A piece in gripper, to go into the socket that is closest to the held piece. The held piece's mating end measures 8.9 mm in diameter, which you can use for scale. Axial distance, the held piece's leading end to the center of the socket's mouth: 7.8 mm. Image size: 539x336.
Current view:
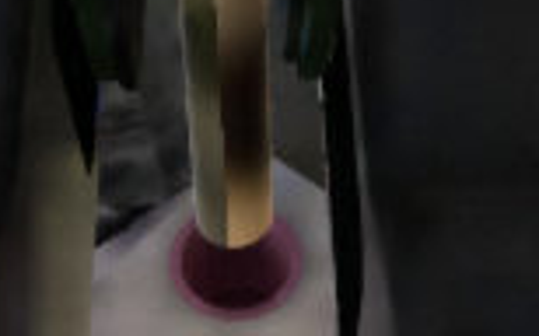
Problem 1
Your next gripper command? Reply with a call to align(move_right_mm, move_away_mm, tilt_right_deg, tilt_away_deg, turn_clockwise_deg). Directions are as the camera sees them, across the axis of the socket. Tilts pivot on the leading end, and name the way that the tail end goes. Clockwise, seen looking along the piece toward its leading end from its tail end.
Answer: align(-0.2, 0.0, -1, -2, 0)

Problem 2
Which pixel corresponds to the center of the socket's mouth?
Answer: (235, 258)

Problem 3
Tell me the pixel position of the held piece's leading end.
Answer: (234, 215)

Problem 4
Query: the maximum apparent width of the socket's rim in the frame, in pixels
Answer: 113 px

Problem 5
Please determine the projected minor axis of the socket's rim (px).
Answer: 97 px

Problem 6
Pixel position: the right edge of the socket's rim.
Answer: (292, 254)

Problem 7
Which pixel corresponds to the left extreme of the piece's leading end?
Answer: (195, 217)

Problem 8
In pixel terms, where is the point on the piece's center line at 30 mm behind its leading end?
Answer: (224, 15)

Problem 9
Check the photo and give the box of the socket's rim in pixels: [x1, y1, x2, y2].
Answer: [180, 212, 291, 309]

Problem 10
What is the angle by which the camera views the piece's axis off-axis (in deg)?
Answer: 39.6°

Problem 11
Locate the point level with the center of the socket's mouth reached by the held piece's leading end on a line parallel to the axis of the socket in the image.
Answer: (237, 258)
